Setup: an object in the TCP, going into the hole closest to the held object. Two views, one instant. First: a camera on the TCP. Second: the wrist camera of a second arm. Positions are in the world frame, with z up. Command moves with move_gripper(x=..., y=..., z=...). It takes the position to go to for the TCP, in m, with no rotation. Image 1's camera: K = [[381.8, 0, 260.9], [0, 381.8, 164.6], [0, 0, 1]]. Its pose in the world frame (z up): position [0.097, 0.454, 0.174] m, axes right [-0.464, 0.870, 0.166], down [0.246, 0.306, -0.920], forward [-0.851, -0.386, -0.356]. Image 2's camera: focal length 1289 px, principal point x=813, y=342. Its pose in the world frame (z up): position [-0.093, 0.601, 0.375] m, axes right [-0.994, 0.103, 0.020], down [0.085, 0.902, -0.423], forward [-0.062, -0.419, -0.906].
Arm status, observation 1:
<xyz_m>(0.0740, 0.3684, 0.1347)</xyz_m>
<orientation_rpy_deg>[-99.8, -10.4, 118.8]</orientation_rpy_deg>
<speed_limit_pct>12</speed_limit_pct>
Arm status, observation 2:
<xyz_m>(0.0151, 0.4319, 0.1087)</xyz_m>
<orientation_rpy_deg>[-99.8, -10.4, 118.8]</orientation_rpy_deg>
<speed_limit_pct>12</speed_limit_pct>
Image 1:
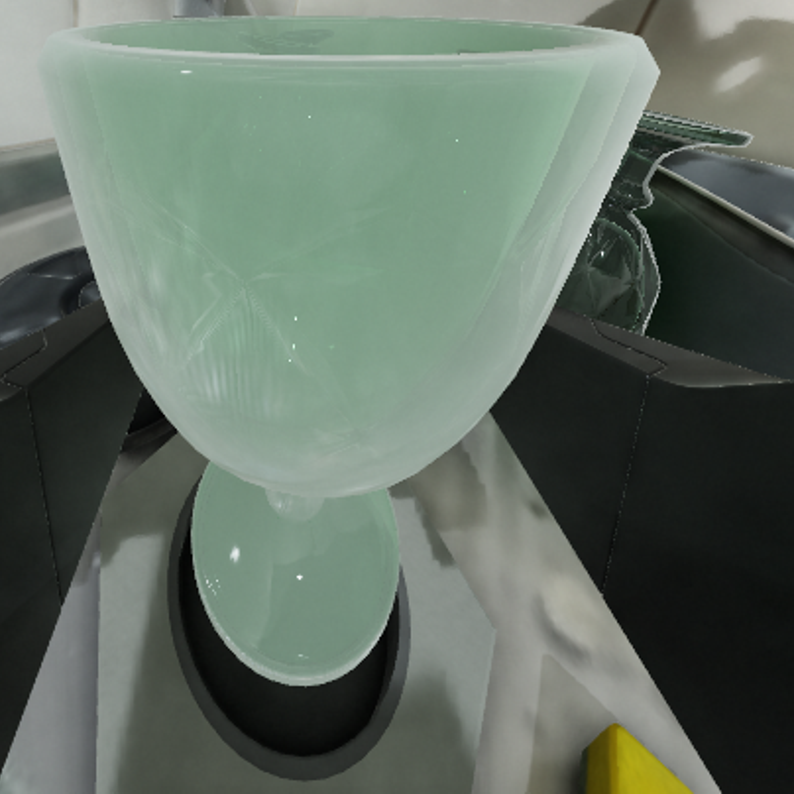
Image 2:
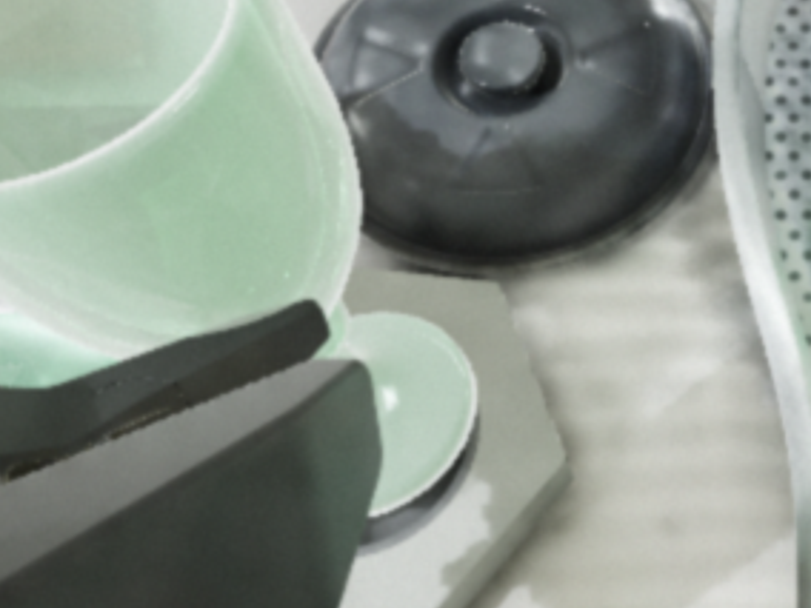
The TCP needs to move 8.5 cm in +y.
move_gripper(x=0.0151, y=0.5169, z=0.1087)

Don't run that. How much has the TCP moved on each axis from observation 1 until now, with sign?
(-0.0589, 0.0635, -0.0260)

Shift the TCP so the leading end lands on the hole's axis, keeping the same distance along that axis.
move_gripper(x=0.0214, y=0.4345, z=0.1087)
